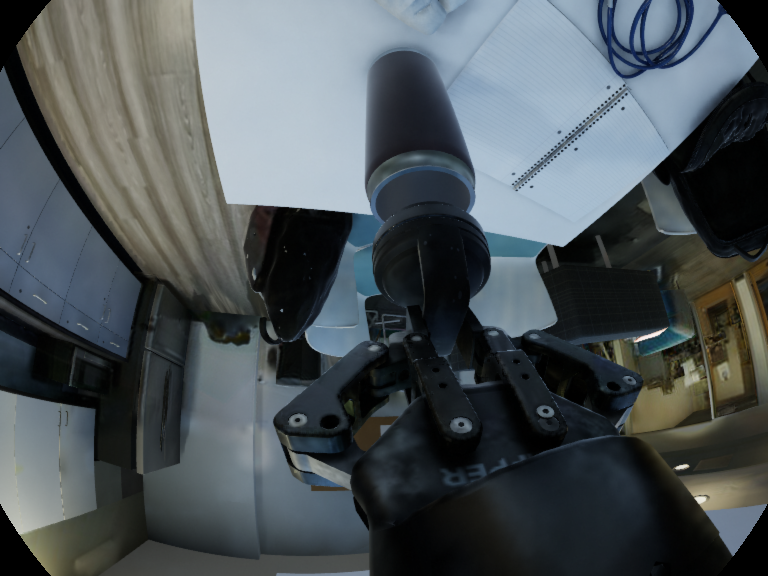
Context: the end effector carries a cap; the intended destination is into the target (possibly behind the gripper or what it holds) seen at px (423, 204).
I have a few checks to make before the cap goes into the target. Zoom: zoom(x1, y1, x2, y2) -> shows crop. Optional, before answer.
zoom(330, 40, 610, 320)
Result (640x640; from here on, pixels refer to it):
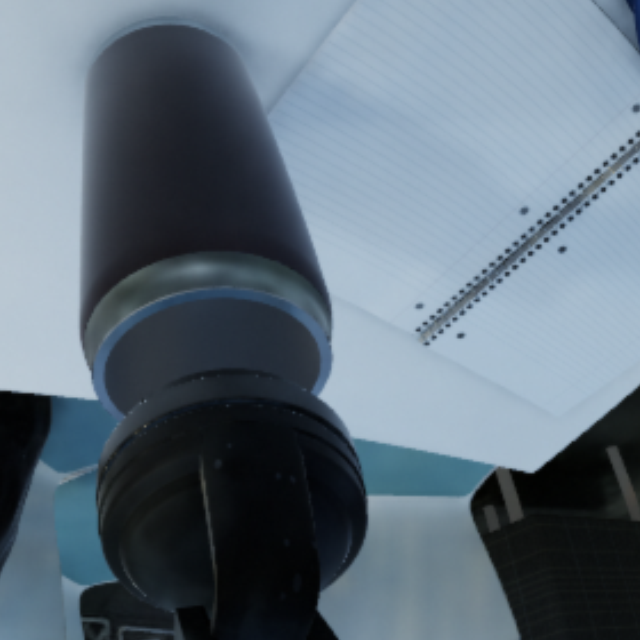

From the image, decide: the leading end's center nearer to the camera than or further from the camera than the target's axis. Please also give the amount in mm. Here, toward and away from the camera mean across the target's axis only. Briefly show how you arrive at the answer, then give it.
Leading end at (225, 461), target at (213, 375)
Gap along the axis ≈ 29.6 mm
Pushed straight in, it lands at (215, 386)
Its miss has a component of 10.6 px further from the camera
Scale that way ≈ 1.94 px/mm
Offset = 10.6 / 1.94 = 5.5 mm
Answer: 5.5 mm further

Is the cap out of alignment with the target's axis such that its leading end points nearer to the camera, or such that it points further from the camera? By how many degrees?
14° further

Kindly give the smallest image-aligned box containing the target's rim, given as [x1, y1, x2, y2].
[104, 297, 320, 437]

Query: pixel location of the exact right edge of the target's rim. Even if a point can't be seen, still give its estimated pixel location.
(321, 364)

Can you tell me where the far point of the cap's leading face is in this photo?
(234, 535)

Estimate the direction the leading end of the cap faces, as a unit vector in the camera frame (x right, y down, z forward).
[0.01, -0.78, 0.62]

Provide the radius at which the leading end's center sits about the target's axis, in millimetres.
5.5
